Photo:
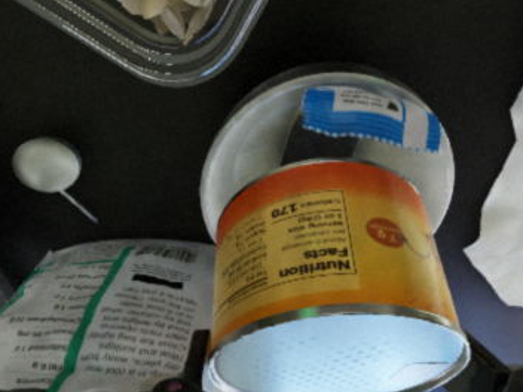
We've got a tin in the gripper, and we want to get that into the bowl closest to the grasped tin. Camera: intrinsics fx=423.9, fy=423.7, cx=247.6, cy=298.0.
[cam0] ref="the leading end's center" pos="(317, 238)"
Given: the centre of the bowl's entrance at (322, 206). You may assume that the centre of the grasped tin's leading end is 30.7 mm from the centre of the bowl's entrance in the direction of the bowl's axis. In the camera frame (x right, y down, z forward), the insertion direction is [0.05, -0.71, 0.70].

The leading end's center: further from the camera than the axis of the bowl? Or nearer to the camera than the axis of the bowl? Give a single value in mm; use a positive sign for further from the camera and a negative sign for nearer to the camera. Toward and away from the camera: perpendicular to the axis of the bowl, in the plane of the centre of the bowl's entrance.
-5.6
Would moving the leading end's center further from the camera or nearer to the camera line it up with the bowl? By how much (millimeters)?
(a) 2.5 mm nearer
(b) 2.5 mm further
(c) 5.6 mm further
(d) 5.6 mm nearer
c
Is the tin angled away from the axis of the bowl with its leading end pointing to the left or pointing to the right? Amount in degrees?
0°
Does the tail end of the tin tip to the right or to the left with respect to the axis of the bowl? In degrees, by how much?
0°
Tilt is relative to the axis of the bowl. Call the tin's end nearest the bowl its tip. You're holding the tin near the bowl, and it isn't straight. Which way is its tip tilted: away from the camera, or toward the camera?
toward
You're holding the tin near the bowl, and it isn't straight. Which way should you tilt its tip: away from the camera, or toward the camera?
away
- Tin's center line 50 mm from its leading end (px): (330, 349)
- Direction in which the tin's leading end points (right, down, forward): [0.00, -0.86, 0.52]
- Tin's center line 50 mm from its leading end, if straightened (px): (326, 330)
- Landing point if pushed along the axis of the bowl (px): (313, 197)
